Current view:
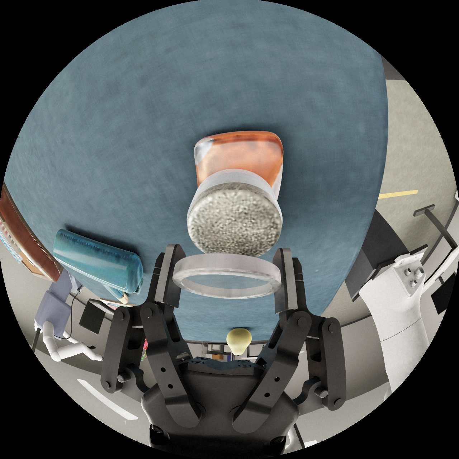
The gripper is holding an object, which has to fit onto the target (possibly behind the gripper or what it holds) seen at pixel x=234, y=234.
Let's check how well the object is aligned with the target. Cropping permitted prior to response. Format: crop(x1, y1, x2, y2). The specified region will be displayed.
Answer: crop(90, 120, 310, 340)
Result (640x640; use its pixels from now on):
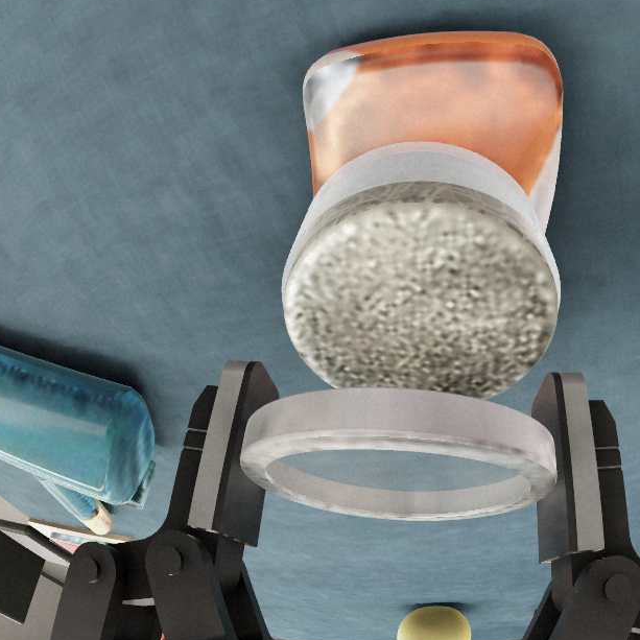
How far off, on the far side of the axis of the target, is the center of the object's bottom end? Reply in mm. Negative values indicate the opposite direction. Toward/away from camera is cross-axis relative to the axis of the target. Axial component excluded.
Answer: 18.8
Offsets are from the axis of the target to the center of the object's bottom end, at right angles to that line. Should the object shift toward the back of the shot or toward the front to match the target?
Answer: Toward the front
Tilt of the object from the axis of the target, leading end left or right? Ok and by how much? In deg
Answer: 1 degree right
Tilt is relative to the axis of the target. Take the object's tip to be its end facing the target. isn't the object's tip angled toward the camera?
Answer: yes
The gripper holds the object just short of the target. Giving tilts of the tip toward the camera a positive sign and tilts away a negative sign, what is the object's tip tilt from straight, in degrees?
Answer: +13°
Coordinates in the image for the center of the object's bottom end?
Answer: [399, 455]
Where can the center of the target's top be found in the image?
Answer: [419, 331]
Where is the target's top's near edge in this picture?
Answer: [426, 205]
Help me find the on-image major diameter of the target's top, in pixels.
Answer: 275
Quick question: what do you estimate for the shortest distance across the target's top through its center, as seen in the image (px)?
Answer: 207
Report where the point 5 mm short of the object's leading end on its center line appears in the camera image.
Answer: [397, 478]
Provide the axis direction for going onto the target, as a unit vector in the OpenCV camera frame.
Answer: [0.04, -0.66, 0.75]
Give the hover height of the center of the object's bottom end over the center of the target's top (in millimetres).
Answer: 17.2
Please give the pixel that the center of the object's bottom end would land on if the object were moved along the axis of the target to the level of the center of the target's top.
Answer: [402, 391]
